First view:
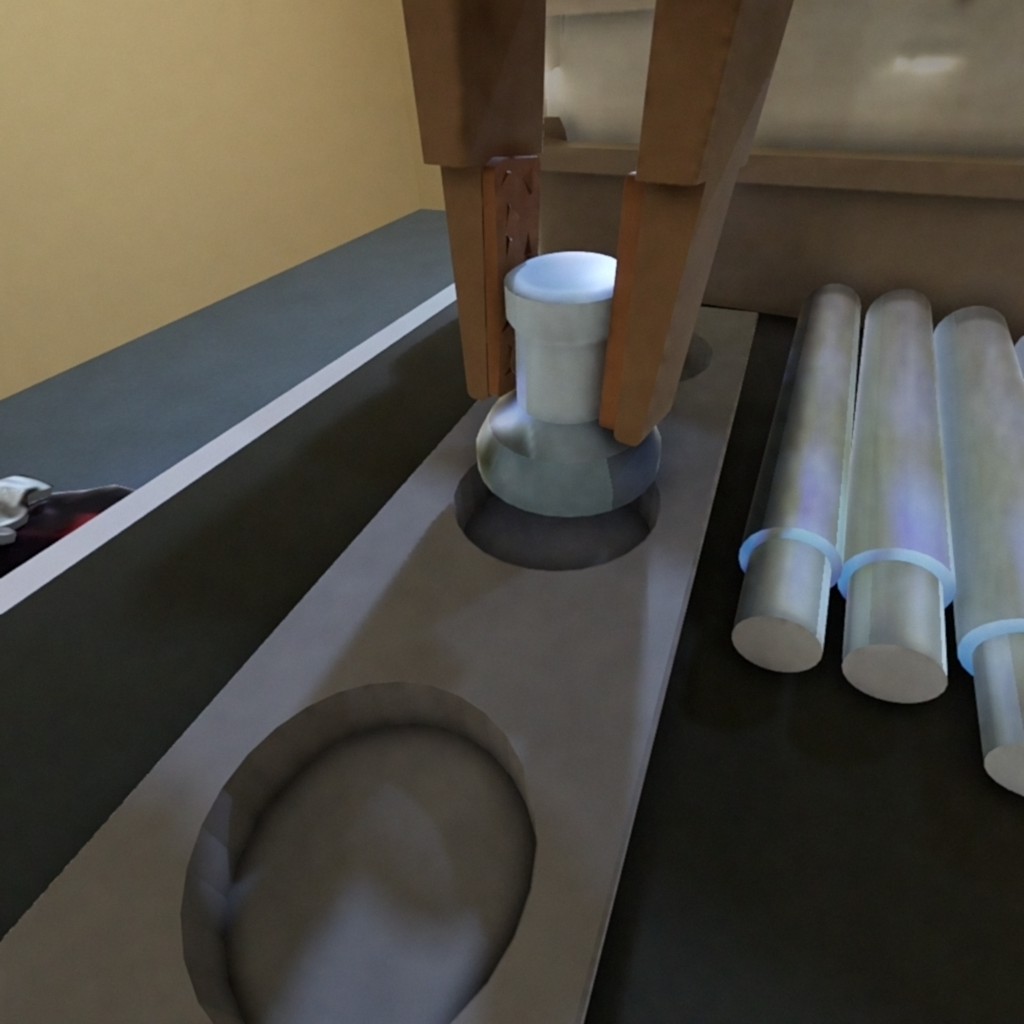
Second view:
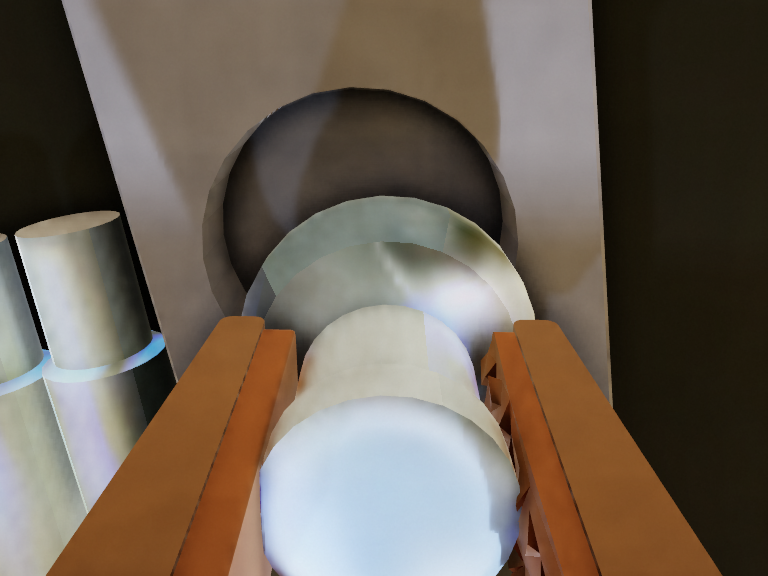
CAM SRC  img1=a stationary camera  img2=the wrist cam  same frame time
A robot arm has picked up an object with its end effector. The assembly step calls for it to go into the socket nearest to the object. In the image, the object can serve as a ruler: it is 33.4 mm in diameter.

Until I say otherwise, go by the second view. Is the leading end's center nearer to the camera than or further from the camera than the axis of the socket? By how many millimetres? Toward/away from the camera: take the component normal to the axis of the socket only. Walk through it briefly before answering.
The second view: leading end at [387, 336], socket at [360, 251]
The first view: leading end at [567, 455], socket at [555, 495]
Let g be the gap along the axis, d the offset away from the second view's camera, and s the offset to the right in the second view
s ≈ 3.5 mm
In the second view it looks 9.6 mm out along the axis: 0.29 g + 0.95 d - 0.07 s = 9.6
In the first view it looks 7.4 mm out along the axis: 0.77 g + 0.55 d + 0.33 s = 7.4
Solving: g = 0.9 mm, d = 10.1 mm
Answer: Further, 10.1 mm

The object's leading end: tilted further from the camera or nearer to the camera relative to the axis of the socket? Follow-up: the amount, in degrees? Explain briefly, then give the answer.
Leading end at [387, 336]
30 mm back along its center line: [387, 490]
If it were straight, that would be at [390, 496]
The difference has a component of 6.3 px nearer to the camera
At about 10.95 px/mm, that's 6.3 / 10.95 = 0.6 mm
Its back end leans asin(0.6 / 30) = 1° that way, so its leading end points further from the camera
Answer: Further, 1°

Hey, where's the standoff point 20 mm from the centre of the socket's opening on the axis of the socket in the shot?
[353, 318]

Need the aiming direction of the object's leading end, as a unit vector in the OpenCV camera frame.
[0.01, -0.32, 0.95]

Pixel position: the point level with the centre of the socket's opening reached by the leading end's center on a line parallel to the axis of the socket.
[387, 333]

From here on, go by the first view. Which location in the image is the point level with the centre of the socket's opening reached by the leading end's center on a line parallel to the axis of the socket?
[567, 459]
